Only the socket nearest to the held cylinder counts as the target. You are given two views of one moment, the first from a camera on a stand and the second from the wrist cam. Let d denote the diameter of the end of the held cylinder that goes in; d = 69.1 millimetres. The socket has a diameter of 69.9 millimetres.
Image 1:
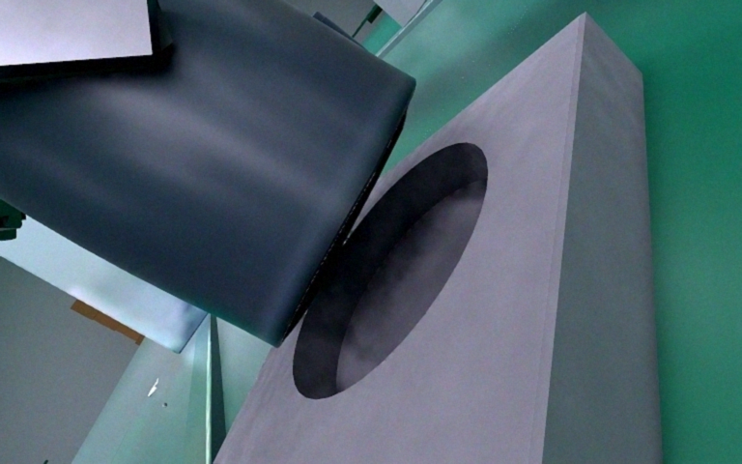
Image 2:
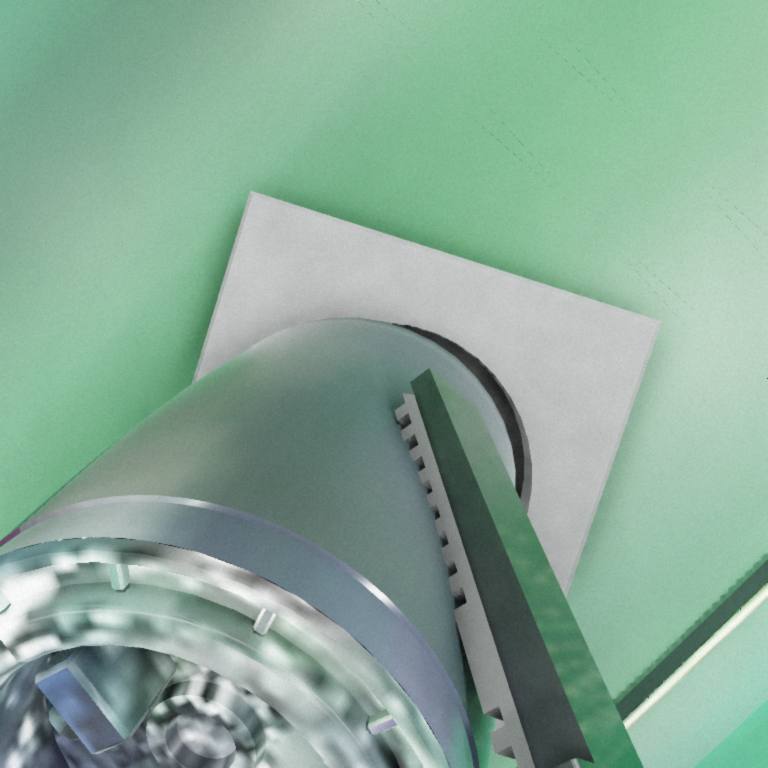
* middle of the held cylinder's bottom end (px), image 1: (356, 219)
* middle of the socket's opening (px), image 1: (378, 259)
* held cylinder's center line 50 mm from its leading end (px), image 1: (171, 117)
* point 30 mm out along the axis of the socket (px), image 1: (274, 186)
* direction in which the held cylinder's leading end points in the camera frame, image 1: [0.88, 0.48, 0.03]
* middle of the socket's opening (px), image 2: (377, 475)
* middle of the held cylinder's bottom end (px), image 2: (354, 470)
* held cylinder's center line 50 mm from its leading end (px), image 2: (280, 601)
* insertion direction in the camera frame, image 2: [0.05, -0.06, 1.00]
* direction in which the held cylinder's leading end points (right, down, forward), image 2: [0.19, -0.30, 0.93]
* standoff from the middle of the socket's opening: 9.7 mm
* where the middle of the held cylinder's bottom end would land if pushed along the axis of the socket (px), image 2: (358, 463)
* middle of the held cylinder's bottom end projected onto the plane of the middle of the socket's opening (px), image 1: (387, 242)
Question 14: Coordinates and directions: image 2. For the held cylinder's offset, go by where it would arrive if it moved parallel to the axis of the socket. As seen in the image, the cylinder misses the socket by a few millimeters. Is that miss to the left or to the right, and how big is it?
To the left, 4.5 mm
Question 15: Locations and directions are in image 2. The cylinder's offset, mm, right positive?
-4.5 mm
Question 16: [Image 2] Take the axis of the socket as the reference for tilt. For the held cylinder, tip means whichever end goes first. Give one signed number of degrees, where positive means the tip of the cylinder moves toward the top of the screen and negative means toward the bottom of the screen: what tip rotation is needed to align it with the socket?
-14
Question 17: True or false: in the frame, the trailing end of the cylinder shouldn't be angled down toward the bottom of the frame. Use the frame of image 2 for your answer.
True
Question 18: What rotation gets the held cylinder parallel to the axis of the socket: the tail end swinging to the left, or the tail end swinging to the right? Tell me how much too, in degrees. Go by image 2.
right, 8 degrees
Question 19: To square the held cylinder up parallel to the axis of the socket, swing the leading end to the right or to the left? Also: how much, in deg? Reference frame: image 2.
left, 8 degrees
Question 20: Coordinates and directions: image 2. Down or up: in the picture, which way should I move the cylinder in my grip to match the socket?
down
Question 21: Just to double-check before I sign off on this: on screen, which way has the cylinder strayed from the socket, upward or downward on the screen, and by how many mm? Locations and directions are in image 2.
Upward, 2.7 mm
